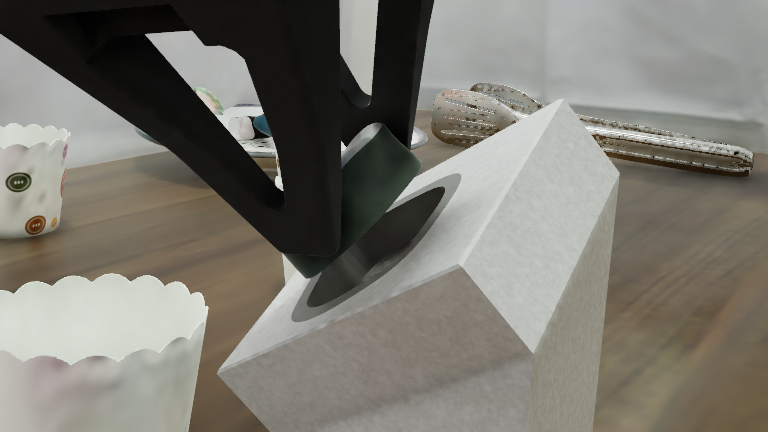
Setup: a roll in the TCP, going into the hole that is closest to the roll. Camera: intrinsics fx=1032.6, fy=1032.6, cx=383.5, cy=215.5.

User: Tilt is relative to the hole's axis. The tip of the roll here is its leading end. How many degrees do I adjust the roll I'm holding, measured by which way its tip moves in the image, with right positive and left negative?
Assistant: -5°

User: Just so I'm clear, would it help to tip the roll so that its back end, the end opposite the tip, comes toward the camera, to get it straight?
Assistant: Yes

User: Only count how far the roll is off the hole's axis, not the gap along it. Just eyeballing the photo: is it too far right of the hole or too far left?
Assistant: It's too far right.
